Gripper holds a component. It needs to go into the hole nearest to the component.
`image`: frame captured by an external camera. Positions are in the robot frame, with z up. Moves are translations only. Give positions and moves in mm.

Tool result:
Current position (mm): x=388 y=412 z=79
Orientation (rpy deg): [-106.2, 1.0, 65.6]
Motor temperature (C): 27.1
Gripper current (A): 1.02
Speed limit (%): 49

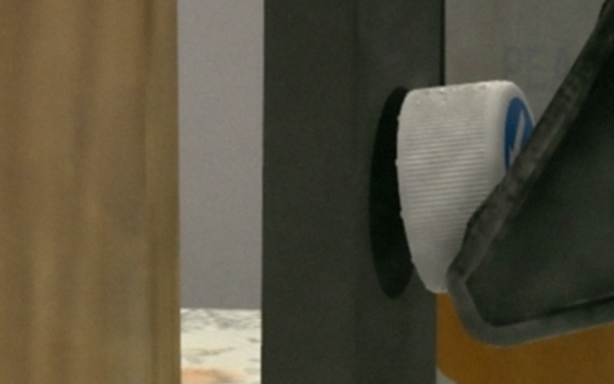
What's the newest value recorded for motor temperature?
27.1 C
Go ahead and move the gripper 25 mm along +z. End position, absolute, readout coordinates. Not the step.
x=388 y=412 z=104
